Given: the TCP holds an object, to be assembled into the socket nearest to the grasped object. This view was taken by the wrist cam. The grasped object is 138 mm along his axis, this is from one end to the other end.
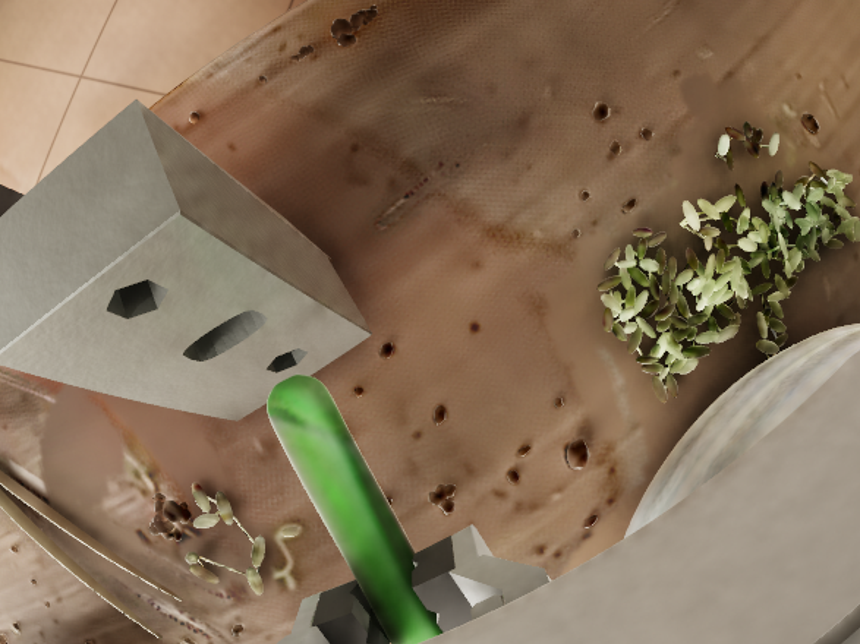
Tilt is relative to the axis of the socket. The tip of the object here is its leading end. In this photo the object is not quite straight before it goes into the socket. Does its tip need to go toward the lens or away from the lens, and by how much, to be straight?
Away from the lens, 8°

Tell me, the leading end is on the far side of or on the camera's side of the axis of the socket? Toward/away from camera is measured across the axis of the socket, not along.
far side

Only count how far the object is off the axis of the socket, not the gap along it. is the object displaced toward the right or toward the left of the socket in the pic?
toward the right
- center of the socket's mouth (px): [225, 337]
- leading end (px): [286, 380]
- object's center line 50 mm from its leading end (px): [384, 570]
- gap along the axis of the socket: 13.8 mm
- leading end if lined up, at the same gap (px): [247, 387]
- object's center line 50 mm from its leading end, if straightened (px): [388, 570]
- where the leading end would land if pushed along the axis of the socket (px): [263, 332]
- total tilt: 9°
